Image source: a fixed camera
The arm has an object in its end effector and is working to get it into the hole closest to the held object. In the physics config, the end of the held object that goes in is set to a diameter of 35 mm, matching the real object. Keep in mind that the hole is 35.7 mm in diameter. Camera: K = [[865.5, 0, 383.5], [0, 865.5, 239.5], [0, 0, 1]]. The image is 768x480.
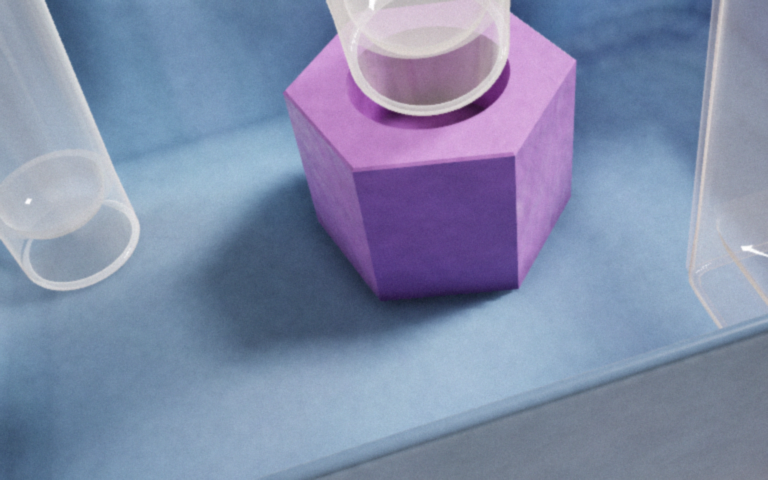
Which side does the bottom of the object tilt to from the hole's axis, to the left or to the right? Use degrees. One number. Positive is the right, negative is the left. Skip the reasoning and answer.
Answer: 1
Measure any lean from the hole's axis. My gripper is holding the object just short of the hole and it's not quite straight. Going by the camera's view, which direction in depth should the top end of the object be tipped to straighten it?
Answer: Away from the camera
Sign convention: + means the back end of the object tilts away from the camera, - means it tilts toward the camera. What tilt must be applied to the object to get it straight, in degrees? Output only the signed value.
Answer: +17
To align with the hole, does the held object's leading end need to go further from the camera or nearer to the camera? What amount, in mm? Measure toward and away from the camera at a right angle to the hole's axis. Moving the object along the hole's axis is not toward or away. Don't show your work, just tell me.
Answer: 0.3 mm further
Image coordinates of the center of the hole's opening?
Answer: [427, 74]
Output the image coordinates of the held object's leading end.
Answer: [428, 49]
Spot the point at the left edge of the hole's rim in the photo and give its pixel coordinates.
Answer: [345, 85]
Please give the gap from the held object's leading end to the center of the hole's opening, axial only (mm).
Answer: 6.8
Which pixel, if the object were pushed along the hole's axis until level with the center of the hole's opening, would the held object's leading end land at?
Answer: [430, 75]
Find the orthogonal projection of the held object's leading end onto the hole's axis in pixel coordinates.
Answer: [424, 48]
